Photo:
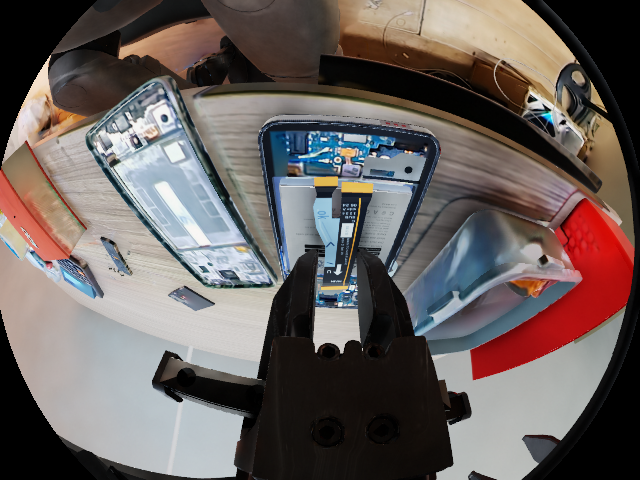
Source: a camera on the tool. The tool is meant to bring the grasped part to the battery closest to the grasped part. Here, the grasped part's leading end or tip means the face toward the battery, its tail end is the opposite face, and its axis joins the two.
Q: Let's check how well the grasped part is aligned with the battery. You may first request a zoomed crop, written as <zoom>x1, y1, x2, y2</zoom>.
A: <zoom>250, 90, 530, 370</zoom>
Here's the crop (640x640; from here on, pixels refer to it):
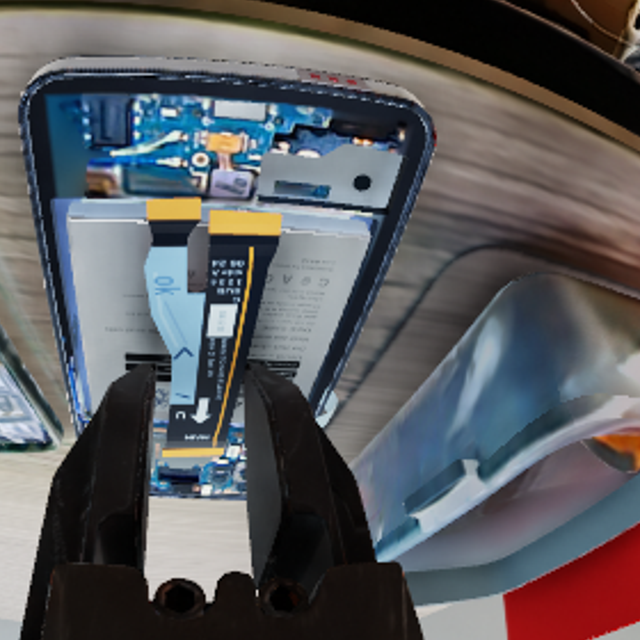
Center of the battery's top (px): (207,342)
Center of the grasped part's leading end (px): (207,363)
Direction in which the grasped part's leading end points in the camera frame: [0.02, -0.76, 0.64]
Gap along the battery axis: 3 mm
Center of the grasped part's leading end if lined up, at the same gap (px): (207,351)
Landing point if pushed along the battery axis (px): (207,354)
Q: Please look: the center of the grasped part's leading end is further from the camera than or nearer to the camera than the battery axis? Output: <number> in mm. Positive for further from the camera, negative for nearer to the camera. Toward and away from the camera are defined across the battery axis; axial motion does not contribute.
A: 4
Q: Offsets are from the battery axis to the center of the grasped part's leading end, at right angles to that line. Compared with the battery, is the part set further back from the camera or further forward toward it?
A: Further back
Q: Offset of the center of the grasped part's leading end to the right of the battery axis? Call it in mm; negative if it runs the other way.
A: 0
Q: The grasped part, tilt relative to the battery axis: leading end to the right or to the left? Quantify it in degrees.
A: Left, 1 deg
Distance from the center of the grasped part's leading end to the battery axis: 4 mm
